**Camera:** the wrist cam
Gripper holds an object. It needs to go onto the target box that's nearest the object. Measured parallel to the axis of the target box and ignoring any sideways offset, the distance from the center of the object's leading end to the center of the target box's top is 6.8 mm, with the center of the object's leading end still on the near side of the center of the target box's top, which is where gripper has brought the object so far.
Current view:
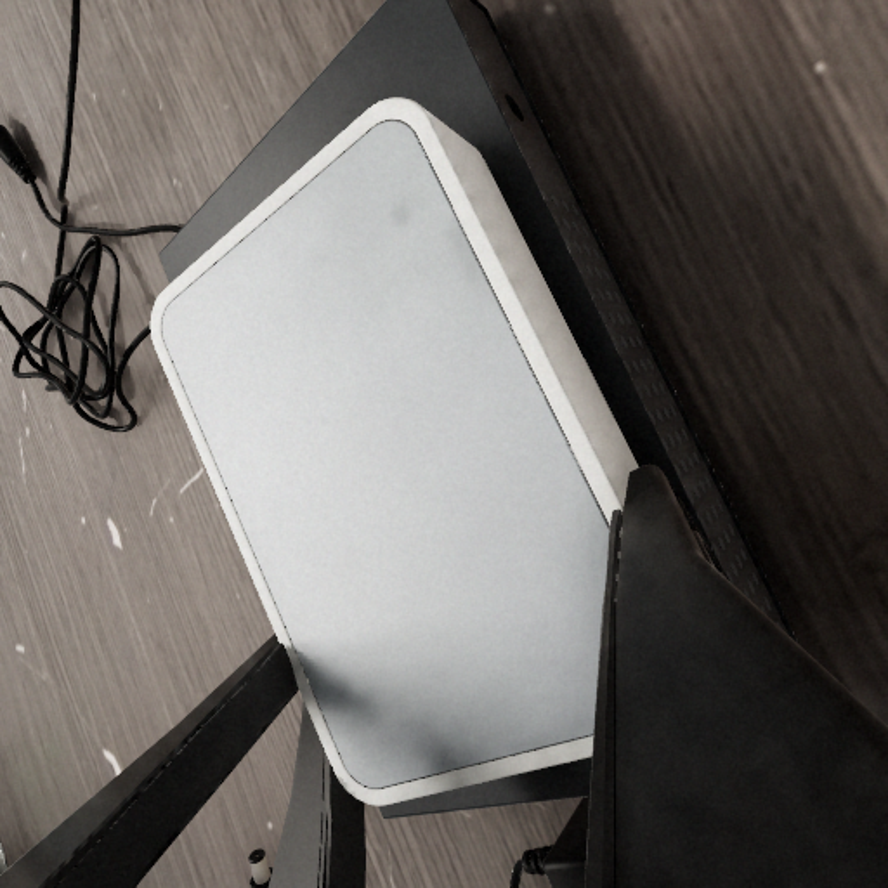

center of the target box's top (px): [400, 444]
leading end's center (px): [436, 460]
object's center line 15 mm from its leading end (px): [397, 471]
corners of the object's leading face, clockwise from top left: [222, 319], [467, 123], [736, 658], [410, 749]
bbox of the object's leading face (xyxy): [222, 123, 736, 749]
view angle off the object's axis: 28°
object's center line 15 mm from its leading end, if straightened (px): [389, 473]
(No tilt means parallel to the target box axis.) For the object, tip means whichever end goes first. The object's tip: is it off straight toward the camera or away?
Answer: Away, by 7°.
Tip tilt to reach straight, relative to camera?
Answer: 7° toward the camera.
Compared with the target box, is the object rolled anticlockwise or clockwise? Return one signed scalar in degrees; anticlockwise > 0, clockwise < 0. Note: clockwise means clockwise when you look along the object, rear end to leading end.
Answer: 1
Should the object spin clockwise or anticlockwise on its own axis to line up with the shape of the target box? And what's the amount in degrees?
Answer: 1° clockwise
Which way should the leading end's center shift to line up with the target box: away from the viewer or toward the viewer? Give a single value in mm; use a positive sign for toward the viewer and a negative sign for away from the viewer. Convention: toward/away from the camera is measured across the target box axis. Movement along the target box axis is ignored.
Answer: -12.8
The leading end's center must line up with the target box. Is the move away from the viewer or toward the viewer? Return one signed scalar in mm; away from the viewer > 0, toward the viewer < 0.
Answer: 12.8
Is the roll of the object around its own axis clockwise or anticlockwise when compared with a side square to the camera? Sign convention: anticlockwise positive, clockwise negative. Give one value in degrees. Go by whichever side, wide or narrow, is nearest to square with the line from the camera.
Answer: 11
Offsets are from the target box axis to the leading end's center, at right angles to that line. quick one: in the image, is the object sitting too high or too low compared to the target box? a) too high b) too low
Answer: b
